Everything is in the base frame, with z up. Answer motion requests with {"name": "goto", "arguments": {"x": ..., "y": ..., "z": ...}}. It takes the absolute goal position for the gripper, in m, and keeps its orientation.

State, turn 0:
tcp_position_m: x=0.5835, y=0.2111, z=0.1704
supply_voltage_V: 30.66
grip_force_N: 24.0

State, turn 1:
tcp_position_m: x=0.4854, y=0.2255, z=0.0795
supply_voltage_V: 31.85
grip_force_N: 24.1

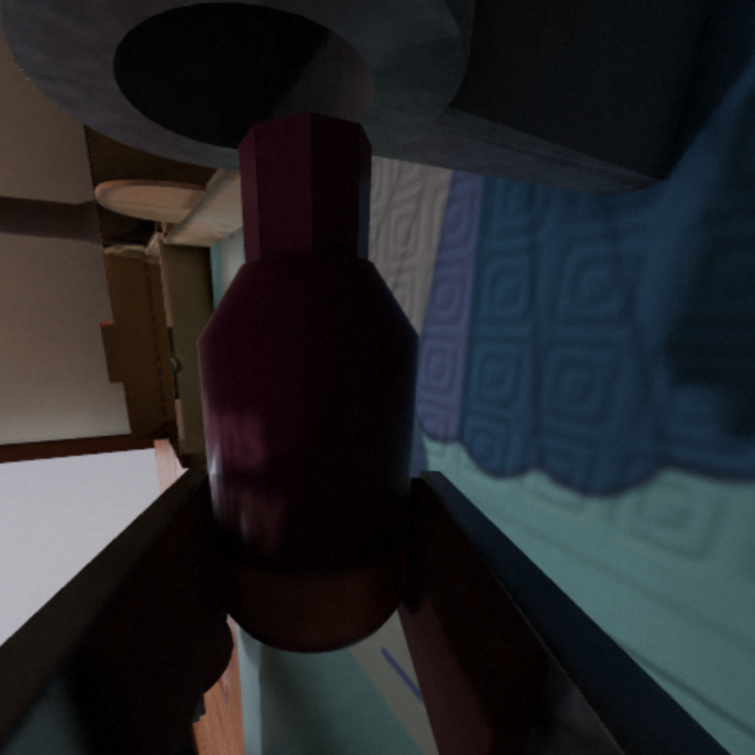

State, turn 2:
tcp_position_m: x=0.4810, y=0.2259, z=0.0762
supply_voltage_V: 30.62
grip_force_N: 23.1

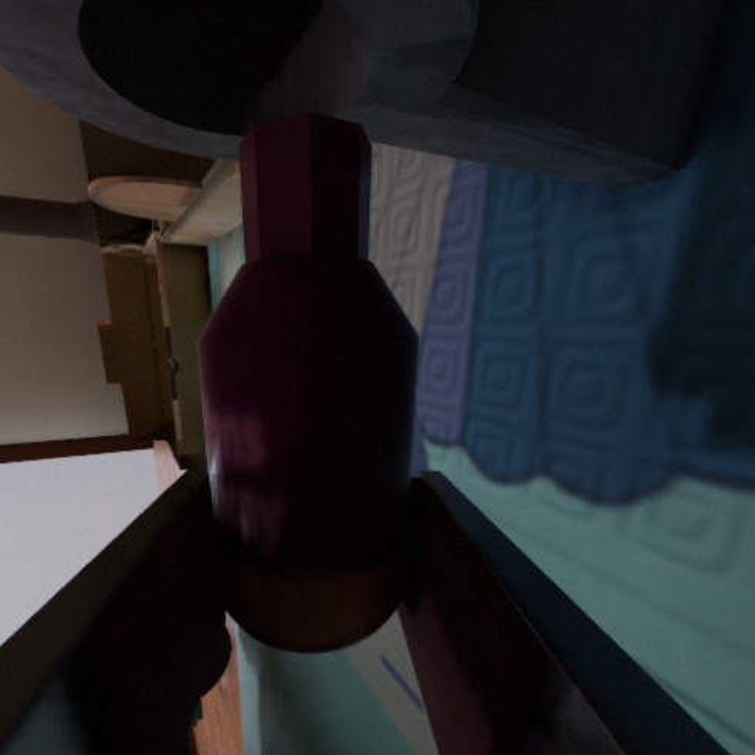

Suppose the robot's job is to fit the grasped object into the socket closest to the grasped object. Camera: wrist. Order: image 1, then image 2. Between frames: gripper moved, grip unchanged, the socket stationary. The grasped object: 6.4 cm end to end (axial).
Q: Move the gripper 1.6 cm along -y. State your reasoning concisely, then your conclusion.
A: Now at x=0.4810, y=0.2259, z=0.0762
Move by x=0.0000, y=-0.0160, z=0.0000
x: 0.4810 + 0.0000 = 0.4810
y: 0.2259 - 0.0160 = 0.2099
z: 0.0762 + 0.0000 = 0.0762
Final answer: {"name": "goto", "arguments": {"x": 0.4810, "y": 0.2099, "z": 0.0762}}
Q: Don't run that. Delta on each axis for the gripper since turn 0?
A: x=-0.1025, y=0.0148, z=-0.0942
